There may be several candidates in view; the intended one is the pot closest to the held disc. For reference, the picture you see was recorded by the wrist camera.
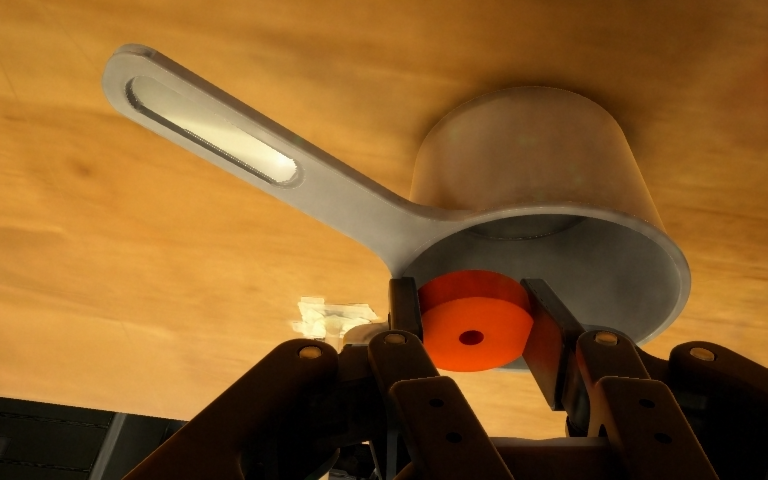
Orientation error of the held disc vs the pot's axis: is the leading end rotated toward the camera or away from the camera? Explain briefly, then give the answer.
If it were straight, the held disc would be seen about 57° from end-on
It's seen about 52° from end-on
Its back end leans 57 - 52 = 5° toward the camera, so its leading end points away from the camera
Answer: away
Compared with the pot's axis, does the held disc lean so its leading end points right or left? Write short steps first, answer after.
Leading end at (467, 310)
10 mm back along its center line: (471, 338)
If it were straight, that would be at (468, 339)
The difference has a component of 3.4 px right
At about 3.52 px/mm, that's 3.4 / 3.52 = 1.0 mm
Its back end leans asin(1.0 / 10) = 6° that way, so its leading end points left
Answer: left
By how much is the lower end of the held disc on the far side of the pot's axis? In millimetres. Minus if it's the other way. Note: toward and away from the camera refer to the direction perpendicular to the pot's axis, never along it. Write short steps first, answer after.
Leading end at (467, 310), pot at (531, 306)
Gap along the axis ≈ 3.1 mm
Pushed straight in, it lands at (467, 301)
Its miss has a component of 7.0 px toward the camera
Scale that way ≈ 1.86 px/mm
Offset = 7.0 / 1.86 = 3.8 mm
Answer: -3.8
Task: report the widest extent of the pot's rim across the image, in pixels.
283
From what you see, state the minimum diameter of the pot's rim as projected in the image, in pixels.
155
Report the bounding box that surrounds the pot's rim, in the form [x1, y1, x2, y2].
[397, 214, 680, 369]
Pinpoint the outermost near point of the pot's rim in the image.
(532, 214)
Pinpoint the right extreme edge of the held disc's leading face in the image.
(529, 303)
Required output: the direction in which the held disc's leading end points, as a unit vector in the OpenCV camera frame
[0.00, -0.70, 0.72]
